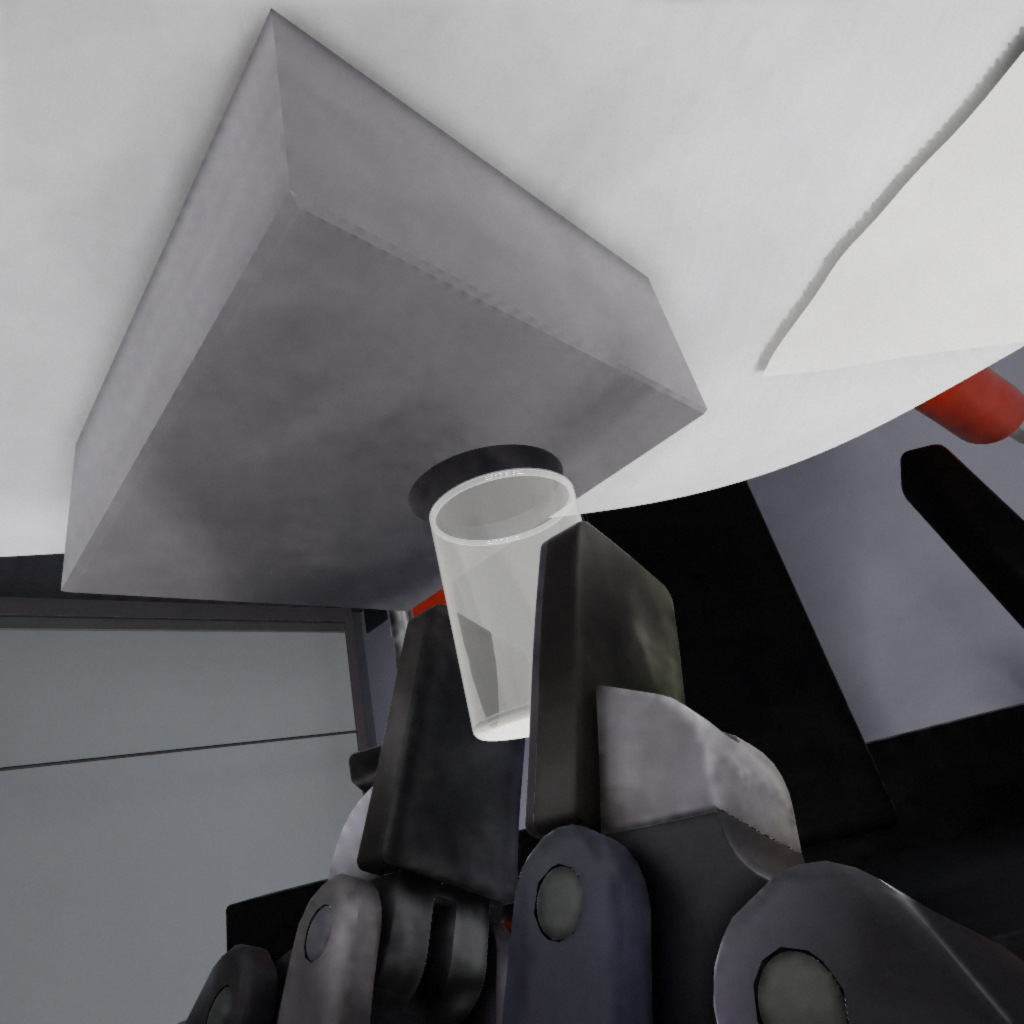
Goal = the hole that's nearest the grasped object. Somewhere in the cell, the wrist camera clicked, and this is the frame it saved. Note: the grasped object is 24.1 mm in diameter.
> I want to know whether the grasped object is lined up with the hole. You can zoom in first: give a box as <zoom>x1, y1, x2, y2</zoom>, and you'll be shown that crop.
<zoom>350, 340, 690, 680</zoom>
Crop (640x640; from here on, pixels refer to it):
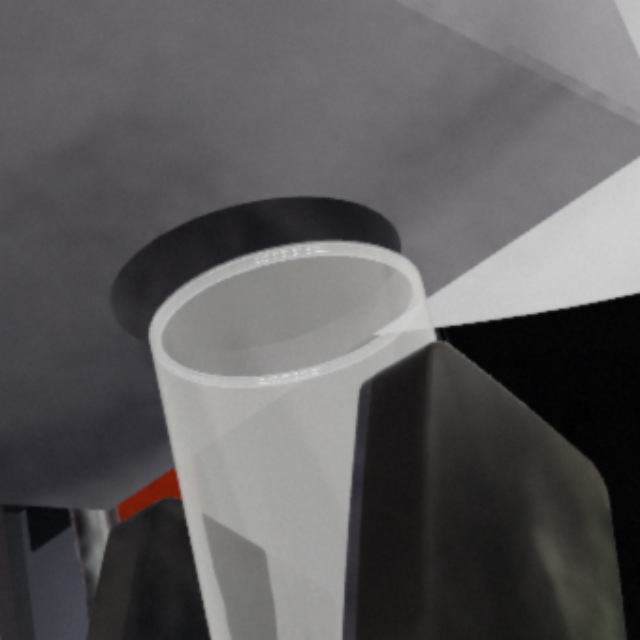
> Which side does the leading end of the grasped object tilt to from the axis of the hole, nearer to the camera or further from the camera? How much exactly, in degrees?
1° further
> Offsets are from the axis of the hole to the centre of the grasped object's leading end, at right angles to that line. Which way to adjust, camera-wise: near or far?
Near.
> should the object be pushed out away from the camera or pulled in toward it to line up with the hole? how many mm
pulled in toward the camera, 3 mm
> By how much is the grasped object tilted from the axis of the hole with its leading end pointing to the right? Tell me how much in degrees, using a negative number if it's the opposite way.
1
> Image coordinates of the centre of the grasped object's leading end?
[287, 316]
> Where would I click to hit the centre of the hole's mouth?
[257, 282]
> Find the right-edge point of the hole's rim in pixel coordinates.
[401, 247]
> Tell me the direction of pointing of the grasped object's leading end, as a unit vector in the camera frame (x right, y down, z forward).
[-0.21, -0.87, 0.45]
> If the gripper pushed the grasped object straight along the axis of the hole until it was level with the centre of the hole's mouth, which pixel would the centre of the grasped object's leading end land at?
[281, 295]
